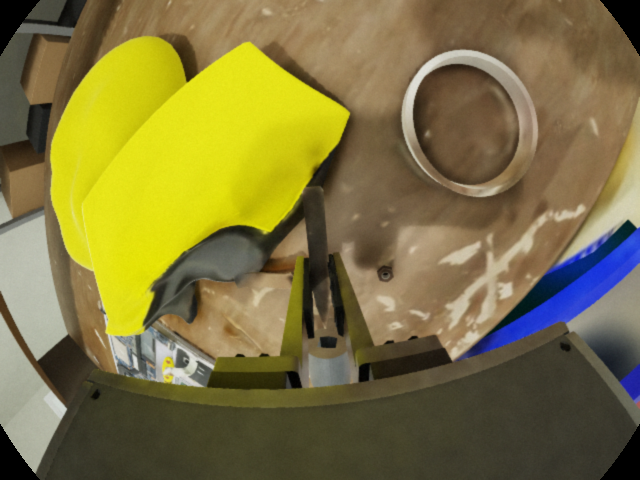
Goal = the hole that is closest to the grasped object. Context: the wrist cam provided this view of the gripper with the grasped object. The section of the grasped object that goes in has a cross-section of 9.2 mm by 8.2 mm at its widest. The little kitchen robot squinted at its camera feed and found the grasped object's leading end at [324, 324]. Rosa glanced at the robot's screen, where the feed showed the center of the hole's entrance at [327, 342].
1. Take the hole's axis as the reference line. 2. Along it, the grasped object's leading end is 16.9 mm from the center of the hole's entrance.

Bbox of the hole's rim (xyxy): [317, 336, 337, 348]
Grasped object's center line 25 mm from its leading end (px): [322, 302]
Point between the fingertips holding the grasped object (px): [319, 269]
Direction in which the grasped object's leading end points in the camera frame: [0.07, 0.80, 0.60]
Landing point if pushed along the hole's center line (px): [326, 340]
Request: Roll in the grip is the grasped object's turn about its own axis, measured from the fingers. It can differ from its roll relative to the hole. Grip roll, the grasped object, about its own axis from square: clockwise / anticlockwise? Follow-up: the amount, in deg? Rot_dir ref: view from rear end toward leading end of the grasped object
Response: Unclear from this view: somewhere between 6 deg clockwise and 23 deg anticlockwise. I'd look again from closer, or from another side.
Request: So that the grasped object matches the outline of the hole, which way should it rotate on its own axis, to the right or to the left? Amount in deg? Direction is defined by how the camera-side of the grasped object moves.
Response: Unclear from this view: somewhere between 26 deg left and 3 deg right. A closer look or another angle would help.
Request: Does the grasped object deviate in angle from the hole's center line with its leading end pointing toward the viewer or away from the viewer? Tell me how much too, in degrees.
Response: 16 deg away
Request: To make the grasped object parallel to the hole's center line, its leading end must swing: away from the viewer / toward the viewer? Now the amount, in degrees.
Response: 16 deg toward
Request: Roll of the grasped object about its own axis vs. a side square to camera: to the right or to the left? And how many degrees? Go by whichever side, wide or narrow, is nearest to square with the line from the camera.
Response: Unclear from this view: probably between 9 deg left and 20 deg right. A closer look or another angle would help.
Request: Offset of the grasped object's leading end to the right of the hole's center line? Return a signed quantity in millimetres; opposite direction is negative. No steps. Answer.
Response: -1
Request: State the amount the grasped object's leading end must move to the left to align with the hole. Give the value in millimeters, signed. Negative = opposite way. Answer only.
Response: -1
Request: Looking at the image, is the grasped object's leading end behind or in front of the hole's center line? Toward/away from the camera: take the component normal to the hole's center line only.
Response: Behind
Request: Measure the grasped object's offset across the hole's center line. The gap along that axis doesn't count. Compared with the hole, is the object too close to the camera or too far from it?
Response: Too far
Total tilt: 16 deg
